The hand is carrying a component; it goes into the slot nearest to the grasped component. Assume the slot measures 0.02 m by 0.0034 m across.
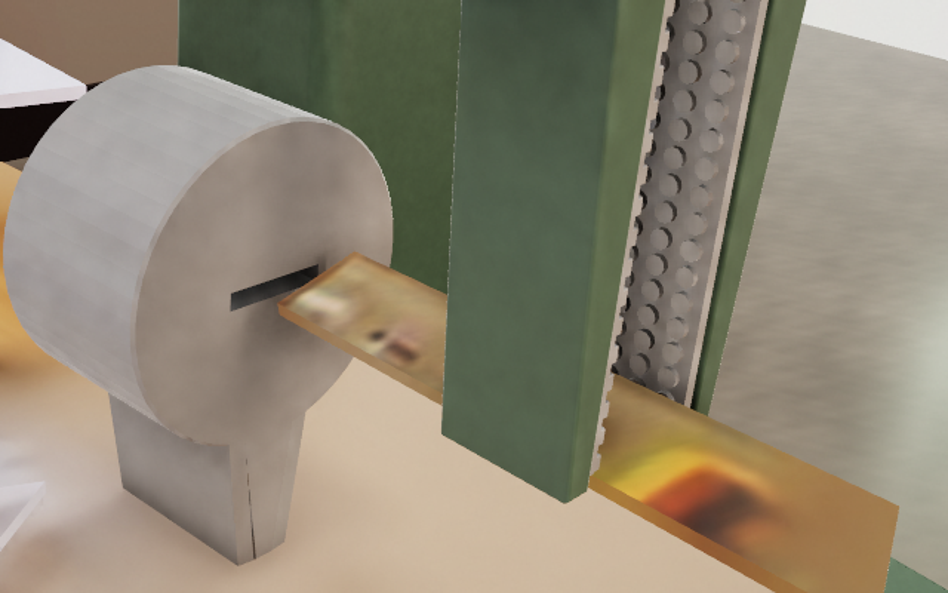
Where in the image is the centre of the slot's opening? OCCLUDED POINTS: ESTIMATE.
[275, 287]
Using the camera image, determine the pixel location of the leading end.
[316, 281]
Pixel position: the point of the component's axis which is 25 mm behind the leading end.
[421, 335]
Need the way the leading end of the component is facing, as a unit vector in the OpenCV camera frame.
[-0.74, -0.35, 0.57]
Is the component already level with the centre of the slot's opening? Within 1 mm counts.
no
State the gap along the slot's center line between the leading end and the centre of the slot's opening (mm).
5.4 mm
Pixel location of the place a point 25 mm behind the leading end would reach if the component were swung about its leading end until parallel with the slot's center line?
[424, 333]
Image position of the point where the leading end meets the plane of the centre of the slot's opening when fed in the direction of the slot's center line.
[294, 271]
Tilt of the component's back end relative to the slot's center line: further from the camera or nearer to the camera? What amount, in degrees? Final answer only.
nearer, 1°
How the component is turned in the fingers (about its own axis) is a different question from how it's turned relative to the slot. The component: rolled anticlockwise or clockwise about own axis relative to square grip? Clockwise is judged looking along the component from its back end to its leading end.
anticlockwise
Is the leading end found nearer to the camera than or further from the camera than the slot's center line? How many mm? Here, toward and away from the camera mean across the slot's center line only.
further, 2.6 mm
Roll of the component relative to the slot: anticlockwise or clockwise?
anticlockwise
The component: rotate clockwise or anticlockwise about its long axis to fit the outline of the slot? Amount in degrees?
clockwise, 14°
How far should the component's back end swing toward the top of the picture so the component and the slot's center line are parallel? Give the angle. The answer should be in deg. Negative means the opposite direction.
1
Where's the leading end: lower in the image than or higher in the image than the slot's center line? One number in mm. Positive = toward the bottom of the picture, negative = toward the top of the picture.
-3.9
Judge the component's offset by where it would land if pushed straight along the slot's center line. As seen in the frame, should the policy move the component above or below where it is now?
Below
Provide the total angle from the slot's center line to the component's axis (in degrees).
1°
